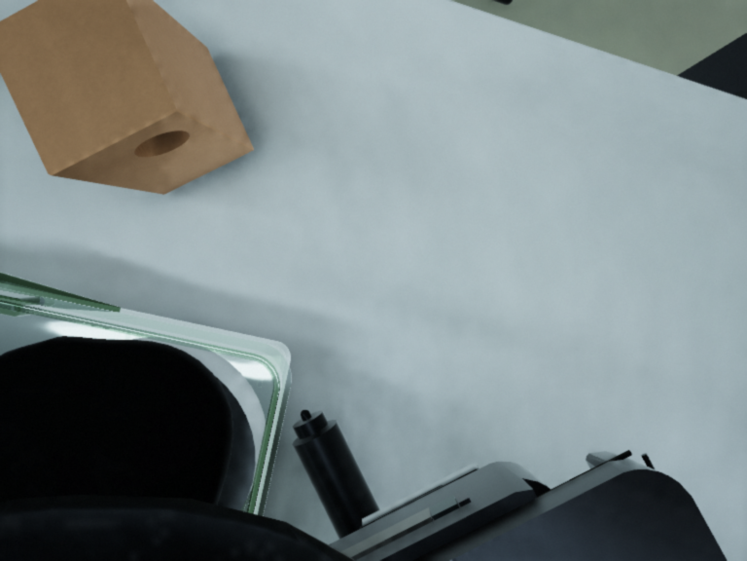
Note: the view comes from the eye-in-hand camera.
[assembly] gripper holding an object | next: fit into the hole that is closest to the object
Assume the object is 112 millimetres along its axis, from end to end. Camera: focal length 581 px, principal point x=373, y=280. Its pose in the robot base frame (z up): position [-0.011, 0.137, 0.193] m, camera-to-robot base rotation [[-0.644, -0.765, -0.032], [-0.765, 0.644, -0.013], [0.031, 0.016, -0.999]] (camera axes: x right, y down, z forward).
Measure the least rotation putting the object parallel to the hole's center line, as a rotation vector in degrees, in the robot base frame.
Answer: [0, 0, -1]

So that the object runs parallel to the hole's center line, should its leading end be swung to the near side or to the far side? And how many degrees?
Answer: near side, 1°

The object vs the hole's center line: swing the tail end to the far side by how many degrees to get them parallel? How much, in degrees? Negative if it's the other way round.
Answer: 1

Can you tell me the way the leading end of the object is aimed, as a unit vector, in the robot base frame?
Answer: [0.97, -0.24, -0.01]

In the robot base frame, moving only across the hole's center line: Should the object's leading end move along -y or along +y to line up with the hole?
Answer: +y

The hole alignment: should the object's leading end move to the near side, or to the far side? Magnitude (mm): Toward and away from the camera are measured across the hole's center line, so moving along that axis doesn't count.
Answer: near side, 5 mm

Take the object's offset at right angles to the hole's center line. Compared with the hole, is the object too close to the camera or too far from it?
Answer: Too far

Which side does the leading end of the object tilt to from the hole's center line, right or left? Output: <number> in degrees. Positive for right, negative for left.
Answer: -1

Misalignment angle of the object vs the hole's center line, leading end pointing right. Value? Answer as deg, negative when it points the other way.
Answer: -1

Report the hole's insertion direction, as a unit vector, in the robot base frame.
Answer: [0.96, -0.27, 0.00]

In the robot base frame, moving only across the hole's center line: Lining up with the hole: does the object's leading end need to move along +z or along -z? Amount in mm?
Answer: +z, 6 mm

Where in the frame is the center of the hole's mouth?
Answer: x=162, y=144

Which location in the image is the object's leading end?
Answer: x=303, y=409

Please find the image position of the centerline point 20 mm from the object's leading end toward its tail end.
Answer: x=336, y=477

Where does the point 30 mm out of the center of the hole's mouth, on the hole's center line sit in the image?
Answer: x=213, y=253

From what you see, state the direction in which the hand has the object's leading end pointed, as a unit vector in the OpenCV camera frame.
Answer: [-0.44, -0.90, -0.02]

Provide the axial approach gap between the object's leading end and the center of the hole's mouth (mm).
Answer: 76 mm

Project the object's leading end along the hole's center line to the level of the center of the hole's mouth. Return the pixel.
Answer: x=180, y=144
